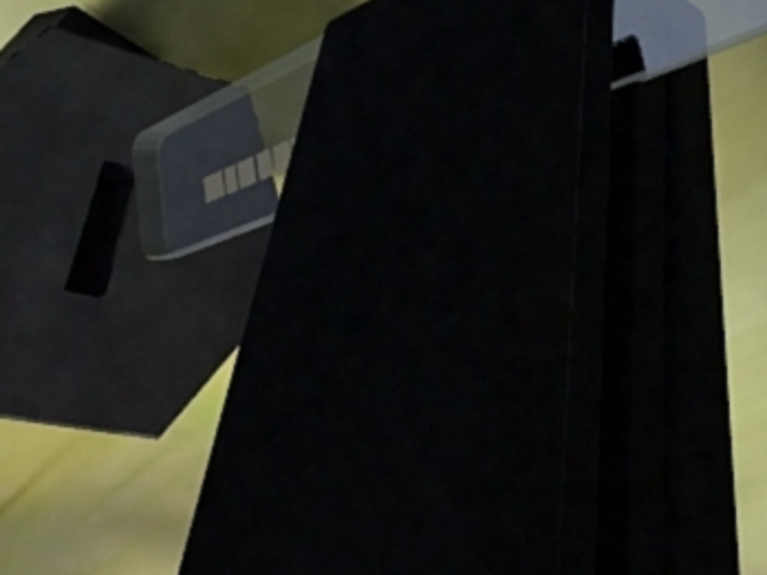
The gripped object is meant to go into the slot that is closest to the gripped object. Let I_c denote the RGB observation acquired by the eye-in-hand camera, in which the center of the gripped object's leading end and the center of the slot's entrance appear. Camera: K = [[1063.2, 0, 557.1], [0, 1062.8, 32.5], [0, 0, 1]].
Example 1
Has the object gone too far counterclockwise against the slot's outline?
Yes

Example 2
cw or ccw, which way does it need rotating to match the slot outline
cw

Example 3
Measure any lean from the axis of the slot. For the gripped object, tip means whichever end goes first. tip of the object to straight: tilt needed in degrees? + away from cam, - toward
+14°

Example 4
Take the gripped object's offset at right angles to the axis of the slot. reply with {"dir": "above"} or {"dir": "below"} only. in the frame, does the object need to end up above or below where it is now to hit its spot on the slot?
{"dir": "below"}

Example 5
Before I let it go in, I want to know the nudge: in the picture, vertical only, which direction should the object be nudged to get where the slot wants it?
Down

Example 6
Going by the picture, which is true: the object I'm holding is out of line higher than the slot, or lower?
higher

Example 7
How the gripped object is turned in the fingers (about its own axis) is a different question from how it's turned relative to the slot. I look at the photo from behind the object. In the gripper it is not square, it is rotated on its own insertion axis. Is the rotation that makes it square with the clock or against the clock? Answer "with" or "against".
with

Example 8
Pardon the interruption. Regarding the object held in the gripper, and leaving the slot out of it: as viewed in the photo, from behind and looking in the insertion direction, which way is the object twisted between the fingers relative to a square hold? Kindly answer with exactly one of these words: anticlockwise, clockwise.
anticlockwise

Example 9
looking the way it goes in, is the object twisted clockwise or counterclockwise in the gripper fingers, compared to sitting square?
counterclockwise

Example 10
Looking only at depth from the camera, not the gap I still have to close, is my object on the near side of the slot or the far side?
It's on the far side.
